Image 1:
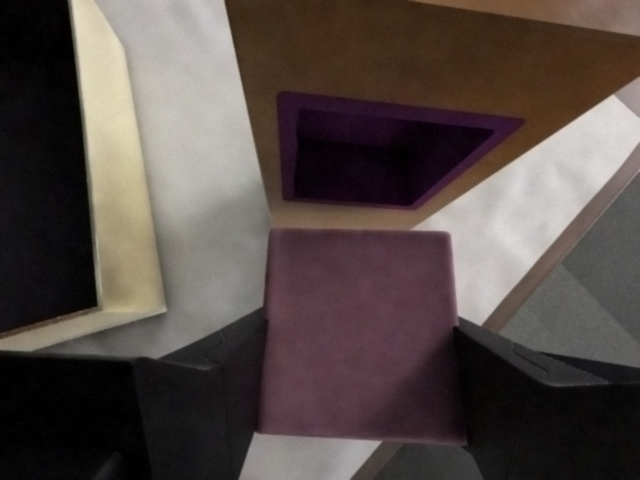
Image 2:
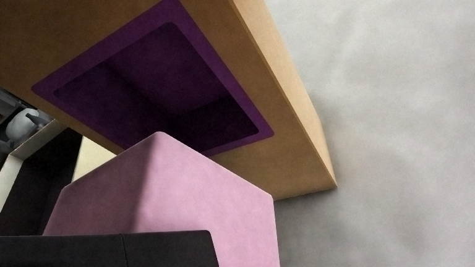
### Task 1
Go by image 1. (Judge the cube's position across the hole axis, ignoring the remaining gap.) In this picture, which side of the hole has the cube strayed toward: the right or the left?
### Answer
It has strayed toward the left.

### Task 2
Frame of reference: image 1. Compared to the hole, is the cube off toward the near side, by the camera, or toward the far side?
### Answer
Toward the far side, 15.2 mm.

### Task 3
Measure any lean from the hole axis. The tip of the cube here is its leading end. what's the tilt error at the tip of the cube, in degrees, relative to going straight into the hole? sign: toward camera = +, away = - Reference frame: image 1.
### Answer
+2°

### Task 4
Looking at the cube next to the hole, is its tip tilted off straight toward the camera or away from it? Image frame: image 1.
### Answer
Its tip is tilted off toward the camera.
